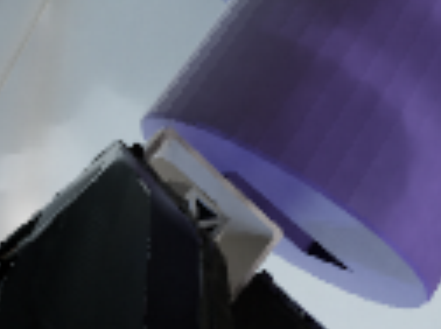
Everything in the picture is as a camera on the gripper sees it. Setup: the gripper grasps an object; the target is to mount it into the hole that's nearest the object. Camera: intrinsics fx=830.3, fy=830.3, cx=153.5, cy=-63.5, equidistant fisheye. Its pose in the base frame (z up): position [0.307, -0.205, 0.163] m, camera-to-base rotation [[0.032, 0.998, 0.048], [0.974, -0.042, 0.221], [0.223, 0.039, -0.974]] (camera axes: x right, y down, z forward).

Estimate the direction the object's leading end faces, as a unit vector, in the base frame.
[-0.65, 0.71, -0.29]

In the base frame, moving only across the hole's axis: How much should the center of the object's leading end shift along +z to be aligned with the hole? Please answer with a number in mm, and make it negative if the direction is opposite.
2.9

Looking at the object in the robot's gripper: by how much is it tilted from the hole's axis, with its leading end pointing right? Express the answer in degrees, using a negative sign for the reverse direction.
2

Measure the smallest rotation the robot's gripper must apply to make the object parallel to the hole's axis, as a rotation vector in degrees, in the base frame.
[0, 0, 2]

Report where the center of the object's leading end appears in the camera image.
[213, 178]

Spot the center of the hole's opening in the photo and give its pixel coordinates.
[278, 220]

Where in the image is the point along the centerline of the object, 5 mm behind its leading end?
[191, 207]

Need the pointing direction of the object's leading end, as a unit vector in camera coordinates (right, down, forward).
[0.61, -0.69, 0.40]

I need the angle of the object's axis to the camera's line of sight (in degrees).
77 deg

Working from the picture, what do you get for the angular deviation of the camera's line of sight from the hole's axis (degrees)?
77 deg

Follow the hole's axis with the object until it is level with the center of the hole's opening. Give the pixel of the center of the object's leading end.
[216, 174]

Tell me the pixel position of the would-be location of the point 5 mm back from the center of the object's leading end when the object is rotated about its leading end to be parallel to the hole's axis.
[192, 207]
